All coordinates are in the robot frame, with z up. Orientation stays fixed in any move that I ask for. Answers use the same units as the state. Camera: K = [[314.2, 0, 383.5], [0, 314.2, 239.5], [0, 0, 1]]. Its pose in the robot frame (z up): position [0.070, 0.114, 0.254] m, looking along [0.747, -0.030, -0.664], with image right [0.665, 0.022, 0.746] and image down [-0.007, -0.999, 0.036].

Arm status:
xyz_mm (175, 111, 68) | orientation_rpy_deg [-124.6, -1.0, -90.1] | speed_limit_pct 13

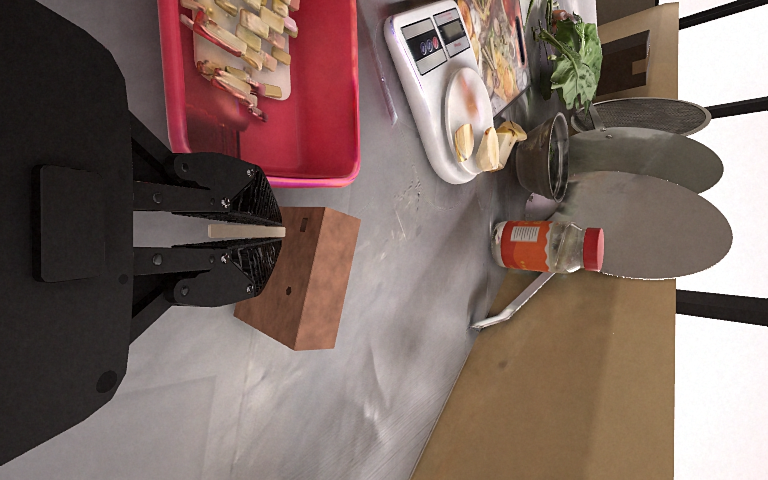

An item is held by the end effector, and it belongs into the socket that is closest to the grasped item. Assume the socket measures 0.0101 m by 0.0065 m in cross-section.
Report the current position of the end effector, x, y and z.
(175, 111, 68)
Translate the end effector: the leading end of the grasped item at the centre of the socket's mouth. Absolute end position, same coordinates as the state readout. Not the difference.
(187, 116, 72)
